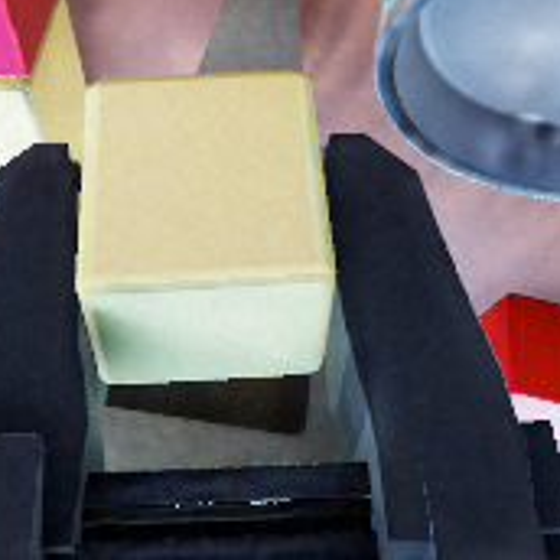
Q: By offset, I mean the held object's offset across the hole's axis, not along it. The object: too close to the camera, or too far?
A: Too close
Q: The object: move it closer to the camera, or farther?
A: Farther
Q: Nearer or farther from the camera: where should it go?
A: farther
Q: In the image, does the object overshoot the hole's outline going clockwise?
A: No.
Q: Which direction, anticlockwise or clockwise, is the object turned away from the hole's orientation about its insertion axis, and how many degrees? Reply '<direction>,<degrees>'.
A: anticlockwise,12
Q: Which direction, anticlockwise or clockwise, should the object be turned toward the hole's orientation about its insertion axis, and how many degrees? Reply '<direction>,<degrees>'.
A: clockwise,12
